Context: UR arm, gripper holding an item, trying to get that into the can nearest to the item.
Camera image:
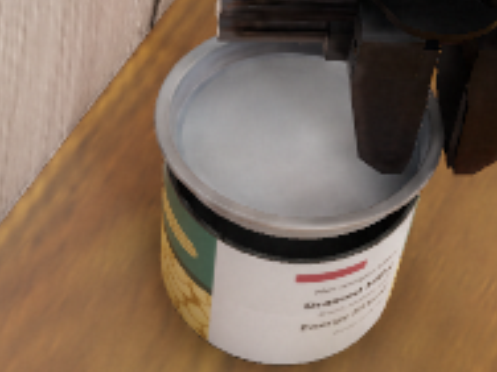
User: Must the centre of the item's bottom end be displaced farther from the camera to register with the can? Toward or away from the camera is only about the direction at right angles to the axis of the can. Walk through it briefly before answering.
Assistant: Bottom at [297, 141], can at [296, 149]
Gap along the axis ≈ 13.7 mm
Pushed straight in, it lands at [292, 174]
Its miss has a component of 25.1 px closer to the camera
Scale that way ≈ 3.37 px/mm
Offset = 25.1 / 3.37 = 7.4 mm
Final answer: yes
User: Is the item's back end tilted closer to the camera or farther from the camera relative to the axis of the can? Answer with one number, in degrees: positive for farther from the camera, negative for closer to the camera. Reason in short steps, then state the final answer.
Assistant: Bottom at [297, 141]
10 mm back along its center line: [301, 111]
If it were straight, that would be at [301, 116]
The difference has a component of 5.0 px farther from the camera
At about 3.5 px/mm, that's 5.0 / 3.5 = 1.4 mm
Its back end leans asin(1.4 / 10) = 8° that way, so its bottom points closer to the camera
Final answer: 8
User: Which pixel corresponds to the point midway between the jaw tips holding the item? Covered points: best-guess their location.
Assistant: [418, 129]
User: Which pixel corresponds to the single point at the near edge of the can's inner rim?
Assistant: [278, 257]
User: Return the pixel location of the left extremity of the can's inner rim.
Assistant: [171, 128]
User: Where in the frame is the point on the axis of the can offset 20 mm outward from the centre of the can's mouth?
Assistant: [304, 100]
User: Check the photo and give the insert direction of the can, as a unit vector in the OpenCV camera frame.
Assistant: [-0.10, 0.60, 0.80]
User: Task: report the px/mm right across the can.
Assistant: 4.1
